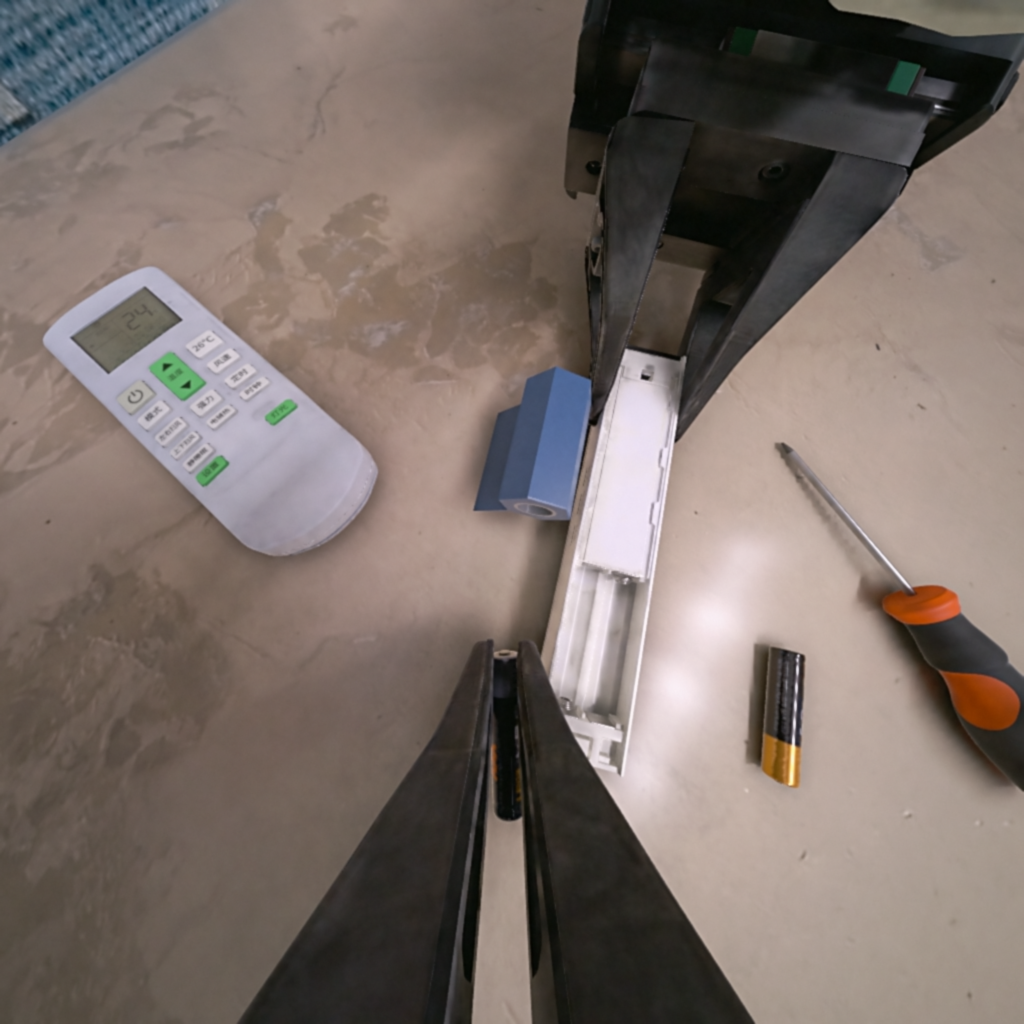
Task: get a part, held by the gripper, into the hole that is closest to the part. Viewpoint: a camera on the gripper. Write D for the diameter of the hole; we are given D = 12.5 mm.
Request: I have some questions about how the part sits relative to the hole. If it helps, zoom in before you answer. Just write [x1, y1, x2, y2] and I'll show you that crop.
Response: [300, 400, 730, 830]
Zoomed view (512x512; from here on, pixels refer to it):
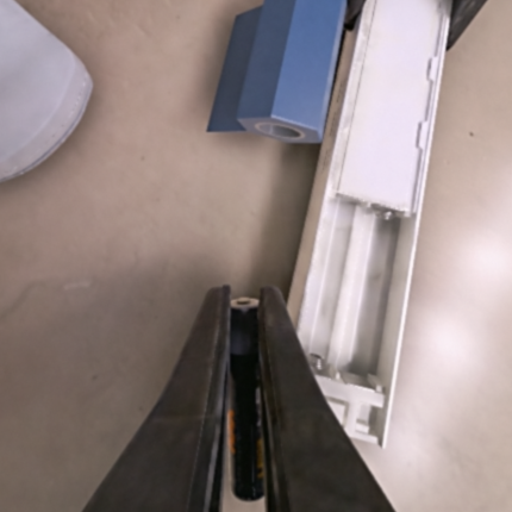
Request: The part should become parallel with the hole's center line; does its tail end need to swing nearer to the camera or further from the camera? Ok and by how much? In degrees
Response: 2° nearer
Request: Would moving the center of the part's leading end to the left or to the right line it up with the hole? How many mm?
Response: 0.3 mm right
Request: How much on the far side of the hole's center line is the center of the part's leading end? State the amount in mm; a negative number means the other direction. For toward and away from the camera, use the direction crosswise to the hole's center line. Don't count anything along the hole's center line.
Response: 4.9
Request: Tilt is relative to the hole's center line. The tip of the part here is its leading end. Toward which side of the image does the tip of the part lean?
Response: Left
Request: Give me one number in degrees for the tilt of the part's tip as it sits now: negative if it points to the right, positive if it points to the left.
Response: +15°
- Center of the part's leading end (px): (243, 299)
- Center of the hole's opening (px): (279, 131)
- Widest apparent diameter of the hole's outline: 43 px
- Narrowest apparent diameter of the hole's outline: 10 px
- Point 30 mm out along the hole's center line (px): (257, 236)
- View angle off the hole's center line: 76°
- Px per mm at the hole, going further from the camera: 0.8
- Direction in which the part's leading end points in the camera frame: [-0.04, -0.98, 0.20]
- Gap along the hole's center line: 47.2 mm
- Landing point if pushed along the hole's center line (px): (277, 134)
